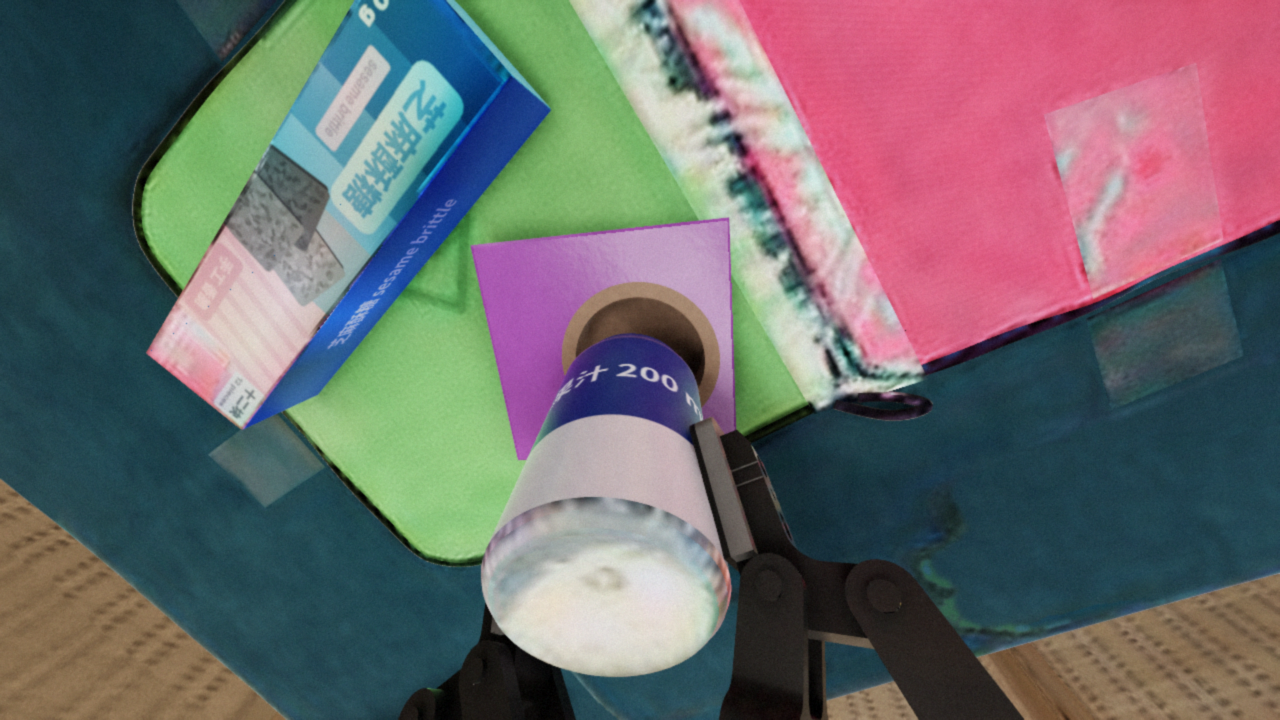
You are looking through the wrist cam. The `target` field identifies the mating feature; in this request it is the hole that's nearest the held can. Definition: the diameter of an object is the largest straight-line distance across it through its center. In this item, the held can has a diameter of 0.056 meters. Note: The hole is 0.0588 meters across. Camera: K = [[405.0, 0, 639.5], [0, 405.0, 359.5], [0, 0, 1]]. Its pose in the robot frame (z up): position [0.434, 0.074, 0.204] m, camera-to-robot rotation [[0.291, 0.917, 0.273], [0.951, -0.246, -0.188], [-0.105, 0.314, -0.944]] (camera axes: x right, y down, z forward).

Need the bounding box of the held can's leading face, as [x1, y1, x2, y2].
[576, 333, 688, 431]
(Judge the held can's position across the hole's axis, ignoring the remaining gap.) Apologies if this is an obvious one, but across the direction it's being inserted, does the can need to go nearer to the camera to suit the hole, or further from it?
nearer
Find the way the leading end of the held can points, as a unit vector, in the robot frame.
[-0.13, -0.02, -0.99]
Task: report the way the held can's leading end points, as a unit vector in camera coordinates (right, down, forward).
[0.05, -0.43, 0.90]
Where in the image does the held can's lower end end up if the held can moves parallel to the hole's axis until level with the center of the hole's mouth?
(634, 377)
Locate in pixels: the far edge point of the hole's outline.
(621, 417)
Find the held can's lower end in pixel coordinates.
(631, 385)
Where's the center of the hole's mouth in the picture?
(639, 362)
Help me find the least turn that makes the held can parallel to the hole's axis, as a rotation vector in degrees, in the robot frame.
[1, -8, 0]
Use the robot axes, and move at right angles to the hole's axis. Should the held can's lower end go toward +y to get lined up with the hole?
Yes
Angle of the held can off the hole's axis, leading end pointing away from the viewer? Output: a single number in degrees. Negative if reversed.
-6
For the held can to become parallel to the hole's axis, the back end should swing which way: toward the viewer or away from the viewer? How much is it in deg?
Toward, 6°
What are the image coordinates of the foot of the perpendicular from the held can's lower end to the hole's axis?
(636, 369)
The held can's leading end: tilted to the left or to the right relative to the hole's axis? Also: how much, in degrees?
Left, 5°
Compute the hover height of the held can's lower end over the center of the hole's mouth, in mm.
10.0 mm
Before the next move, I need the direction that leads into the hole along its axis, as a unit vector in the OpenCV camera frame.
[0.10, -0.31, 0.94]
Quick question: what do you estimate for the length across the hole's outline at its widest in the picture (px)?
130 px
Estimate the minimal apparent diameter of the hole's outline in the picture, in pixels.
122 px
